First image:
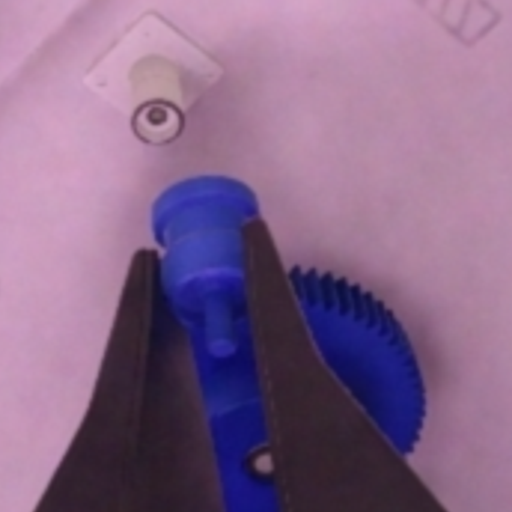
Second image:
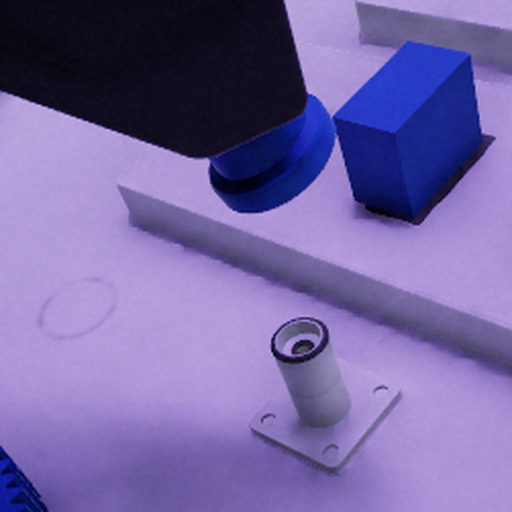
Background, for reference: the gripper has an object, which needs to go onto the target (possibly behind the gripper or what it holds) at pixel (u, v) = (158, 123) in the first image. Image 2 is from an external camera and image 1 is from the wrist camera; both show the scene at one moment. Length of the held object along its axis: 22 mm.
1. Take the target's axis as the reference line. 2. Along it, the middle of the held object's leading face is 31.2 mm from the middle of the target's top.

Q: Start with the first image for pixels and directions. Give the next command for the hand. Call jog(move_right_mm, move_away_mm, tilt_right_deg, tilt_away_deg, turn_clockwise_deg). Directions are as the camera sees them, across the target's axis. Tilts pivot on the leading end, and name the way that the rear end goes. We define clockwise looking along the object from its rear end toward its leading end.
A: jog(-5.4, 5.3, -1, -17, 0)
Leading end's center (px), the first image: [204, 207]
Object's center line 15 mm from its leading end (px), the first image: [216, 300]
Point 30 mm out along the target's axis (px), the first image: [167, 237]
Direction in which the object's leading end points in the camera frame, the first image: [-0.11, -0.73, 0.67]
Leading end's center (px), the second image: [279, 163]
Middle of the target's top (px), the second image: [298, 338]
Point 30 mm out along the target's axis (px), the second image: [232, 158]
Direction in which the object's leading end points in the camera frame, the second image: [0.49, 0.48, 0.73]
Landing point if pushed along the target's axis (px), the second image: [342, 354]
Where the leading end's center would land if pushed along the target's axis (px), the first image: [188, 91]
